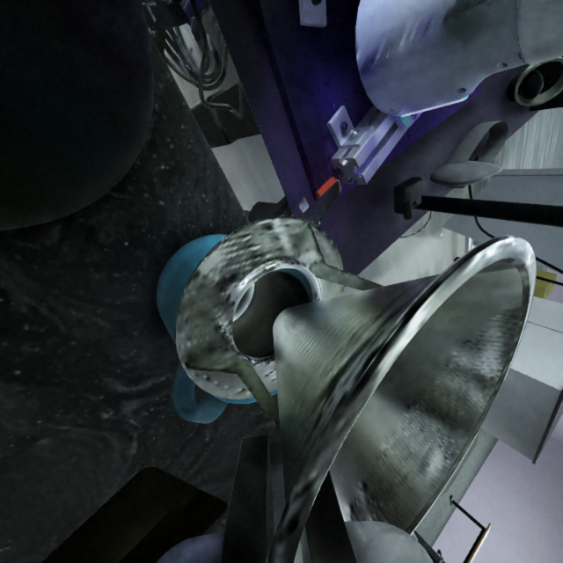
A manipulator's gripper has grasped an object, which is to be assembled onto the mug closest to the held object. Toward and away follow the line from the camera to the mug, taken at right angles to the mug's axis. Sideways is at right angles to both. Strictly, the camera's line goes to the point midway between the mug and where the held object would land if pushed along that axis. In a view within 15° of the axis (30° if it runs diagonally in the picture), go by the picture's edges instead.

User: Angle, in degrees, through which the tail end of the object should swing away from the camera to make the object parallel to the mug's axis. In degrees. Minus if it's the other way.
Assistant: -1

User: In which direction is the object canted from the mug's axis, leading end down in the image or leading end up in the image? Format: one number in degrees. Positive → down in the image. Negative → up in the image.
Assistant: -1

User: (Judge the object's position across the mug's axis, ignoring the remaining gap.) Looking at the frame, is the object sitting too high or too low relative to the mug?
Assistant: Too high

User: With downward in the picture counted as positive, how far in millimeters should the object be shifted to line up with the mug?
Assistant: +10.4 mm

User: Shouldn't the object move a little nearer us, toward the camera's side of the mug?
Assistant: No
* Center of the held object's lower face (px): (274, 313)
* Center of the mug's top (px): (271, 337)
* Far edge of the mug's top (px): (309, 364)
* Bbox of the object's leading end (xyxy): [174, 215, 343, 397]
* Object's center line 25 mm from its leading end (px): (306, 337)
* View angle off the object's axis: 43°
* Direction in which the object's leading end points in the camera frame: [-0.57, -0.32, 0.76]
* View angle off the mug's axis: 45°
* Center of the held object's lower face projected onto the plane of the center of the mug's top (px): (272, 312)
